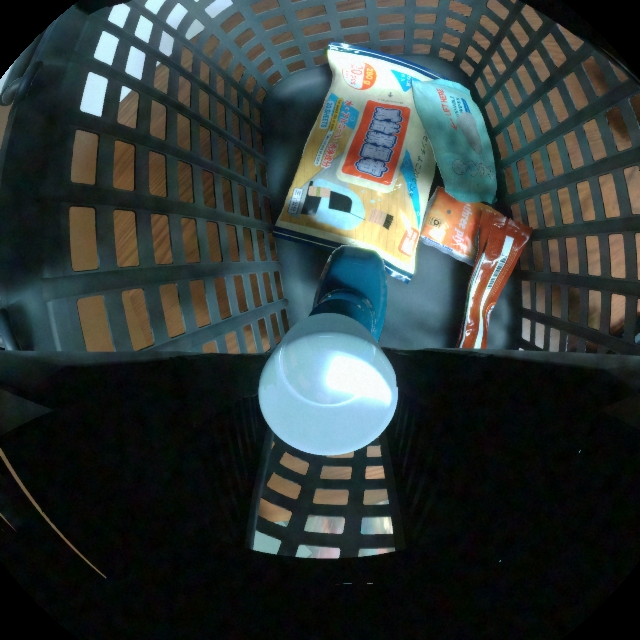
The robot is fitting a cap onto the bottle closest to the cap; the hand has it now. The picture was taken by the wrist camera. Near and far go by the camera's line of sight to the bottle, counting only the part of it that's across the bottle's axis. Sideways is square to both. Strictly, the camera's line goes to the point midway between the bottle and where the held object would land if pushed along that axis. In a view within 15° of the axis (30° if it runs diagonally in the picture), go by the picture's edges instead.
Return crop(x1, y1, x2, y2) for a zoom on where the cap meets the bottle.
crop(230, 230, 440, 440)
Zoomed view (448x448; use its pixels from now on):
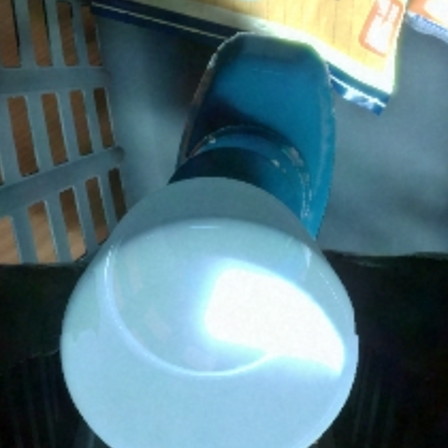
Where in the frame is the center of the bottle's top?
(228, 219)
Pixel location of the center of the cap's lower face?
(210, 284)
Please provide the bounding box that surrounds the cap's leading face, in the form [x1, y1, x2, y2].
[101, 176, 318, 379]
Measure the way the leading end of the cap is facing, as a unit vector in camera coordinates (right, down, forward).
[0.03, -0.19, 0.98]
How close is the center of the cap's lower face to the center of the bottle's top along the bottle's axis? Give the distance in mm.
19.2 mm
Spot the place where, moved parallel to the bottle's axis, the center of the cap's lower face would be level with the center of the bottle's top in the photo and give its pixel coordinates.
(227, 248)
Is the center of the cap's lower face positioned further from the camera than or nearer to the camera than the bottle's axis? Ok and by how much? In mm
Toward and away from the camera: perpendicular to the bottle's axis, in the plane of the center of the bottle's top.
Further, 4.9 mm
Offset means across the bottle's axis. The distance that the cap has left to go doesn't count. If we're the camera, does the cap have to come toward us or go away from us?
toward us
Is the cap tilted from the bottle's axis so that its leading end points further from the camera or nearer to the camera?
Further
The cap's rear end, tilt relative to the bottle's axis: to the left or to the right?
Right
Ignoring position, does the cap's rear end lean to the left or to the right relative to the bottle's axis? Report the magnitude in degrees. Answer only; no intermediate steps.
Right, 8°
